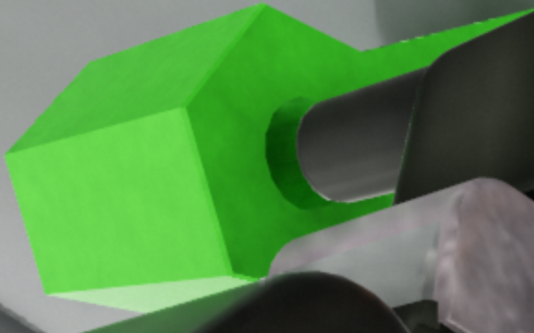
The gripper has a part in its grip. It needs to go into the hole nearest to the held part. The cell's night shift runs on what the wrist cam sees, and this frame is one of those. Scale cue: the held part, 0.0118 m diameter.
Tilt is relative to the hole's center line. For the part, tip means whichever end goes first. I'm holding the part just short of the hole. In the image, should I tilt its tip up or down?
Up
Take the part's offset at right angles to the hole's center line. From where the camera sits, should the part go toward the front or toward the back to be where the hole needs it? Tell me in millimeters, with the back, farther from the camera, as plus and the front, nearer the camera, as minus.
+4.1 mm
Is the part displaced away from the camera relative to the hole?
No
